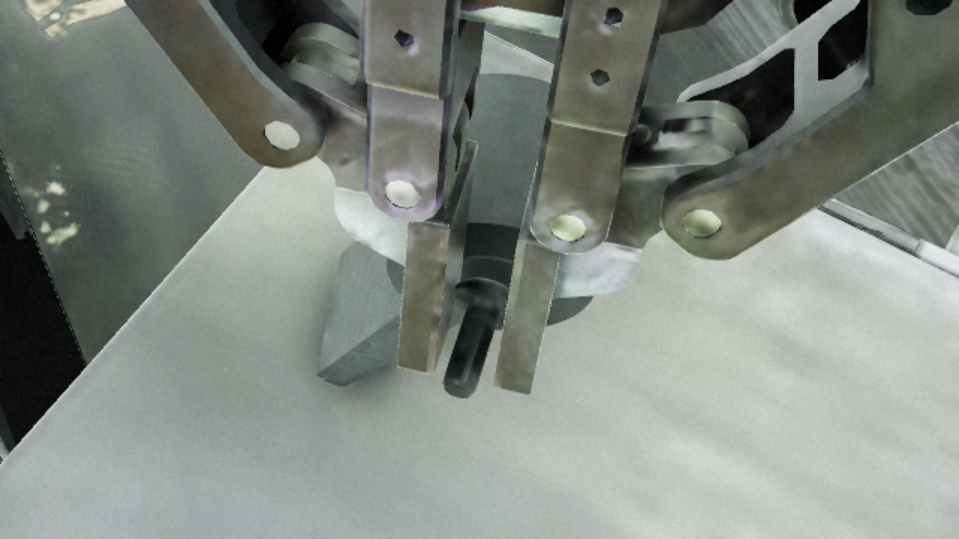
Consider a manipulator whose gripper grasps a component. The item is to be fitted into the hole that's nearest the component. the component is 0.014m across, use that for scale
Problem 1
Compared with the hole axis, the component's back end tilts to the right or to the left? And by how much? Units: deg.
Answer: left, 9°

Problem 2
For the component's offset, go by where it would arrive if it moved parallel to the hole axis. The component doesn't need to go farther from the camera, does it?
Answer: Yes, it does.
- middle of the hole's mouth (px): x=490, y=280
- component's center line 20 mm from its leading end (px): x=460, y=383
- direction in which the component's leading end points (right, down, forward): [0.26, -0.81, 0.52]
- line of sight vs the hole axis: 60°

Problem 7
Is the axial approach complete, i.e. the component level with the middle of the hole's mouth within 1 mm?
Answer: no
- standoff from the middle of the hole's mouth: 8 mm
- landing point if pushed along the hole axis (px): x=494, y=251
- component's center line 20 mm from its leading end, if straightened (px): x=477, y=388
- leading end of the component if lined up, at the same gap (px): x=485, y=317
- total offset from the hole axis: 11 mm
